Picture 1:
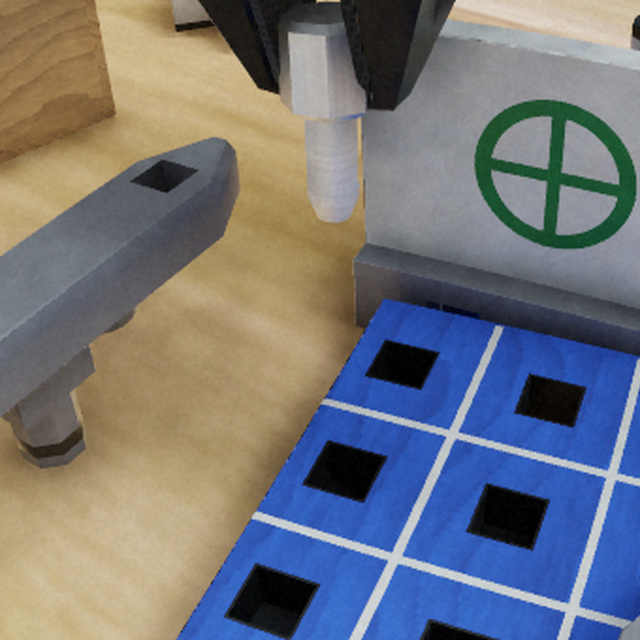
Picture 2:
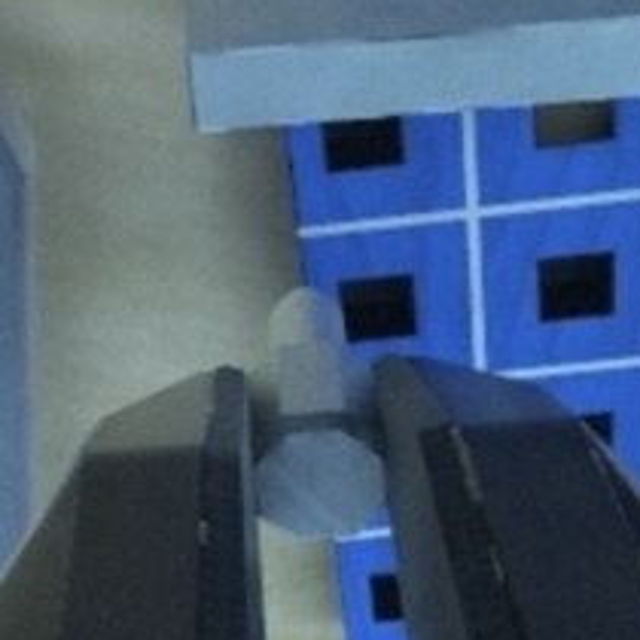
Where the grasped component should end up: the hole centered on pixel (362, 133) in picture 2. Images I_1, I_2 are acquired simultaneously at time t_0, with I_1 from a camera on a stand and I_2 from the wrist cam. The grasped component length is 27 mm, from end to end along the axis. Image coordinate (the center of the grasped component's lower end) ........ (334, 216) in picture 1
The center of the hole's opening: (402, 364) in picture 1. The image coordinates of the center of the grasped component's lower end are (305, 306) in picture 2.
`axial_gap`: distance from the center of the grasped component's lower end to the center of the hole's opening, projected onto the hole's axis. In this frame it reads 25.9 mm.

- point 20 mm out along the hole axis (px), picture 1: (403, 249)
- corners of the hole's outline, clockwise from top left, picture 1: (386, 341), (437, 353), (419, 388), (367, 375)
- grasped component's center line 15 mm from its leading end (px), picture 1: (330, 107)
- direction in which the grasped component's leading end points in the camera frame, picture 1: [0.08, 0.80, 0.59]
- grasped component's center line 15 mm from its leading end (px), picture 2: (312, 395)
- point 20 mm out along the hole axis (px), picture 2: (383, 227)
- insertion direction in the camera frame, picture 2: [0.01, -0.48, 0.88]
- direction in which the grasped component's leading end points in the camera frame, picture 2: [0.04, -0.41, 0.91]
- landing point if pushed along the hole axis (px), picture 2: (291, 175)
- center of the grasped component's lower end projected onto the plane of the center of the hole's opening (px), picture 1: (341, 368)

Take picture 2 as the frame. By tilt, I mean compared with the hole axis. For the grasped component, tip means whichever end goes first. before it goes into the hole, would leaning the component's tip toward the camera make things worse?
no

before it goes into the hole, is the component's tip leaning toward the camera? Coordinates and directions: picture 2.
no

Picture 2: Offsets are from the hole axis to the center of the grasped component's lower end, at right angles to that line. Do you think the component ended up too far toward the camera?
No

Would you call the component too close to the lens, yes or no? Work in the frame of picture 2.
No

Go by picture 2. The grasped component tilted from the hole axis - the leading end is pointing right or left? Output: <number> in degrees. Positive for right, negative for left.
0

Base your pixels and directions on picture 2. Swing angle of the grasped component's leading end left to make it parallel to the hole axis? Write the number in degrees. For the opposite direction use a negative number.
0
